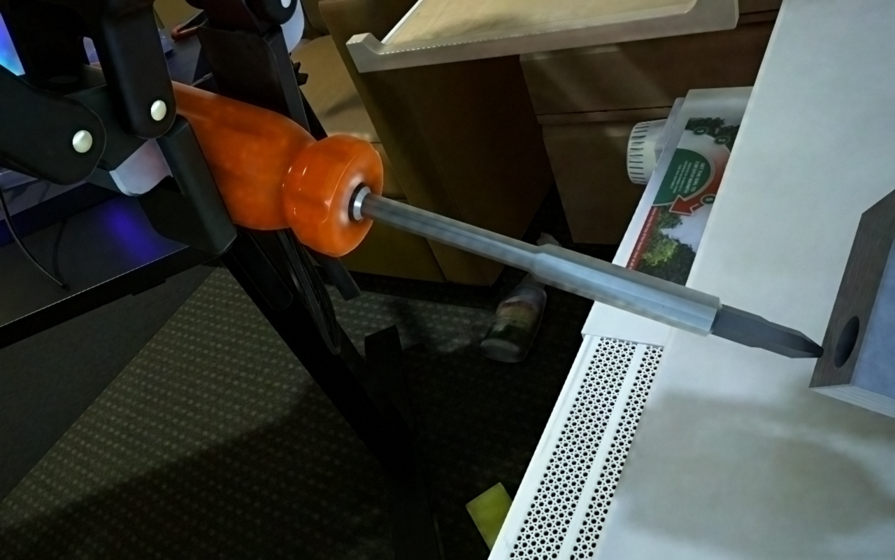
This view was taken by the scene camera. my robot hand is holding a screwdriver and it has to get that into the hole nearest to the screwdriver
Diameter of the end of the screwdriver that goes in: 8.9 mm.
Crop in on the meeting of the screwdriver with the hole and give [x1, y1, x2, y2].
[615, 230, 895, 510]
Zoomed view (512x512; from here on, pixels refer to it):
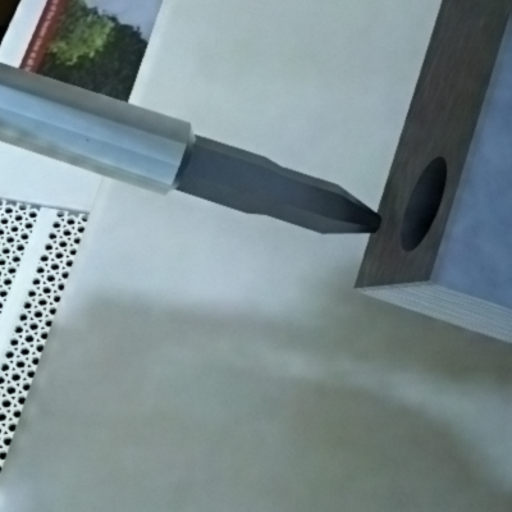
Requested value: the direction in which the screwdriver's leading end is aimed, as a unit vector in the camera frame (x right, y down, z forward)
[0.91, 0.32, -0.27]
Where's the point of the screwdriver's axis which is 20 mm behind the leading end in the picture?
(191, 163)
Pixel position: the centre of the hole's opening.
(423, 204)
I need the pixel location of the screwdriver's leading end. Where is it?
(378, 224)
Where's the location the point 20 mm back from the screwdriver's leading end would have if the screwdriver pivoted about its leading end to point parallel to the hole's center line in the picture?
(191, 165)
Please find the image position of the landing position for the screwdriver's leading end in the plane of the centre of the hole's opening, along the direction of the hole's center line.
(391, 228)
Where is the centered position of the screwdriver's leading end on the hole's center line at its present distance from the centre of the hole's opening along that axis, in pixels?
(409, 199)
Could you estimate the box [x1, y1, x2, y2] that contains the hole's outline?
[401, 156, 446, 251]
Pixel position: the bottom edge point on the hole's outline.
(405, 251)
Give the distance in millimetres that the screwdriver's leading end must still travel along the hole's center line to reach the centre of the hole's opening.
1 mm
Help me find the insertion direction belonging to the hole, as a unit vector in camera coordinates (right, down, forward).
[0.91, 0.31, -0.27]
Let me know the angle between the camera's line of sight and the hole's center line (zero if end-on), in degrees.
75
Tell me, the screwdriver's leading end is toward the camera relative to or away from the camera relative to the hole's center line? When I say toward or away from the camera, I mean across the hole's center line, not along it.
Away
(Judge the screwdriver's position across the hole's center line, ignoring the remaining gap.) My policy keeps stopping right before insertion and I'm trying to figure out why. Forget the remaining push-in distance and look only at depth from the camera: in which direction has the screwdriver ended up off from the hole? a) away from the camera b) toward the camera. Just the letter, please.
a
